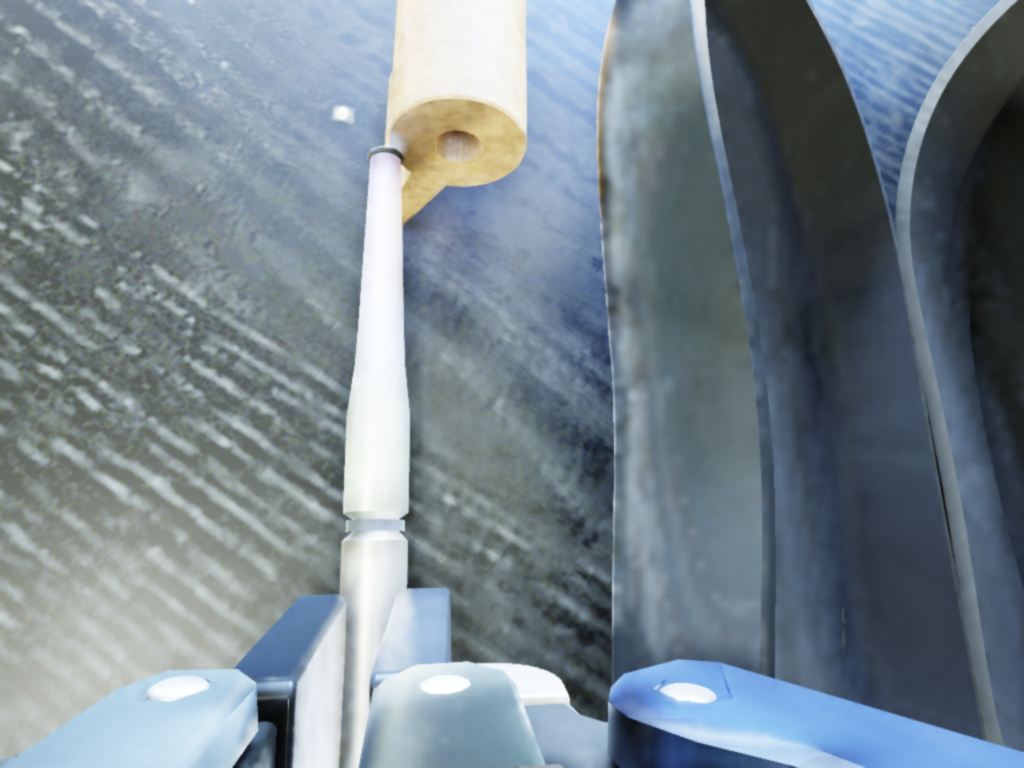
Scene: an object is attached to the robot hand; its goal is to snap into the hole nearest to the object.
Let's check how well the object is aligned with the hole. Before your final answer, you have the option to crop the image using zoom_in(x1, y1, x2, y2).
zoom_in(190, 40, 490, 340)
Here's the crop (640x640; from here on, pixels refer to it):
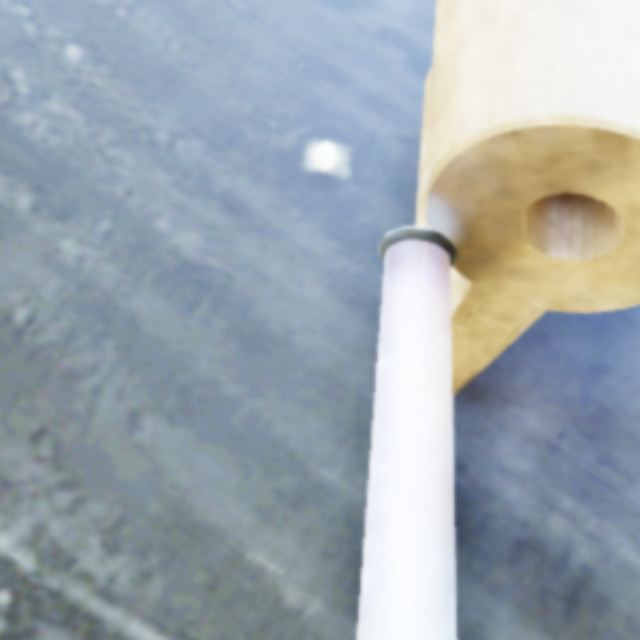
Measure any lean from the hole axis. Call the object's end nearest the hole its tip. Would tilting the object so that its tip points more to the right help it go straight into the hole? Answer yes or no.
yes
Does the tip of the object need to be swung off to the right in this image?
Yes.
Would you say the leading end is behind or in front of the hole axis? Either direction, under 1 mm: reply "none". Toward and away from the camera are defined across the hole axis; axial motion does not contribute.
Behind
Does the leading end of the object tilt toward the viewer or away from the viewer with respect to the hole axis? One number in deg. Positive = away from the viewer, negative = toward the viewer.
-4
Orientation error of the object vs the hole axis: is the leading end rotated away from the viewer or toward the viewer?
Toward
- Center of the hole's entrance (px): [571, 227]
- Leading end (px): [418, 247]
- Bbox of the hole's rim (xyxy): [520, 193, 623, 260]
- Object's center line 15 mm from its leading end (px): [412, 423]
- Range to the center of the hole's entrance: 12.0 cm
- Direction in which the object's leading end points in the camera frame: [-0.02, -0.97, 0.24]
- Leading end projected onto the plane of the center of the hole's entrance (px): [419, 234]
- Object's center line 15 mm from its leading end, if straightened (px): [406, 415]
